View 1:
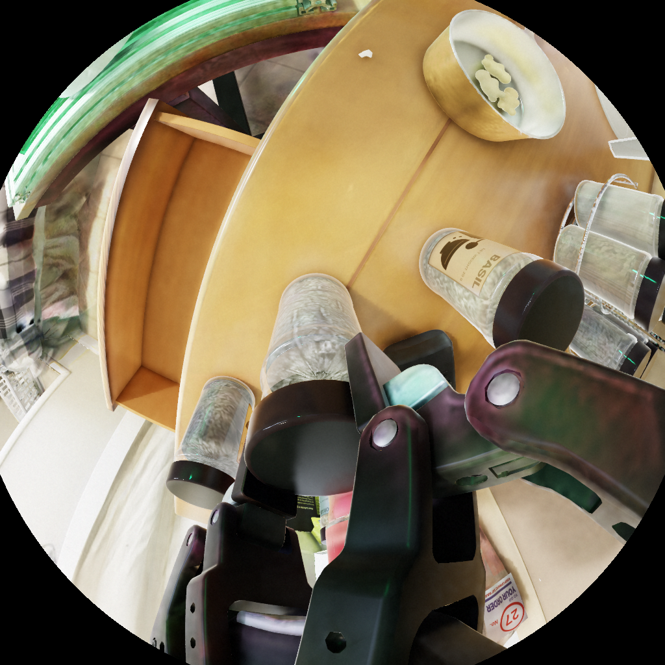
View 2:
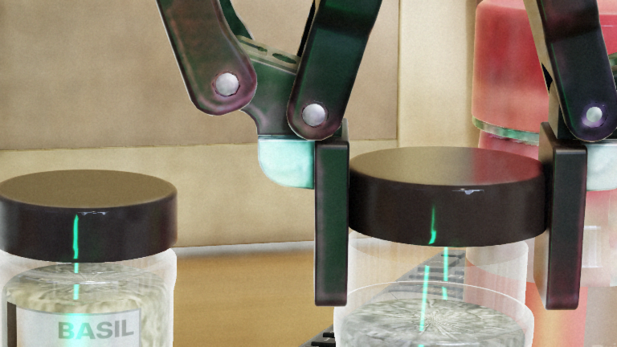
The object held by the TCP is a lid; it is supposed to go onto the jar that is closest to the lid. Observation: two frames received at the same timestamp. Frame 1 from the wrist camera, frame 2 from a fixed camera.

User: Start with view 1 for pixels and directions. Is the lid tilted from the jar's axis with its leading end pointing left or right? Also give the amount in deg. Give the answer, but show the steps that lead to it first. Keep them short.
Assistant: Leading end at (320, 432)
10 mm back along its center line: (322, 458)
If it were straight, that would be at (322, 459)
The difference has a component of 0.6 px right
At about 3.48 px/mm, that's 0.6 / 3.48 = 0.2 mm
Its tail end leans asin(0.2 / 10) = 1° that way, so its leading end points left
So: left, 1°
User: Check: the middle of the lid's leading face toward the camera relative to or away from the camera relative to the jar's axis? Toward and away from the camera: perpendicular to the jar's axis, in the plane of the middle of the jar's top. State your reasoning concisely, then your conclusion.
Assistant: View 1: leading end at (320, 432), jar at (319, 388)
View 2: leading end at (445, 221), jar at (434, 305)
Let g be the gap along the axis, d the offset away from view 1's camera, and s the offset to the right in view 1
s ≈ -0.4 mm
In view 1 it looks 14.3 mm out along the axis: 0.67 g + 0.74 d = 14.3
In view 2 it looks 18.5 mm out along the axis: 0.96 g + 0.23 d + 0.18 s = 18.5
Solving: g = 18.8 mm, d = 2.3 mm
So: away
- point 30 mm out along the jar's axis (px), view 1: (323, 458)
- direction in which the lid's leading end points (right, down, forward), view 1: [-0.09, -0.48, 0.87]
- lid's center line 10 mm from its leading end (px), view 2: (446, 177)
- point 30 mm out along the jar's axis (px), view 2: (440, 173)
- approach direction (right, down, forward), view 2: [-0.03, 0.98, 0.21]
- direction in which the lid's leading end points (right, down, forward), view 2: [-0.01, 0.98, 0.21]
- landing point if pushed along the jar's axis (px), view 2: (441, 304)
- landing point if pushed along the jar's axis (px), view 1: (318, 392)
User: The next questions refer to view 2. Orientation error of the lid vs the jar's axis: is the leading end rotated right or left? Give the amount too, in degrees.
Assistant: right, 1°
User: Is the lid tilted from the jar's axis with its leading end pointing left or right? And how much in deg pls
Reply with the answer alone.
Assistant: right, 1°
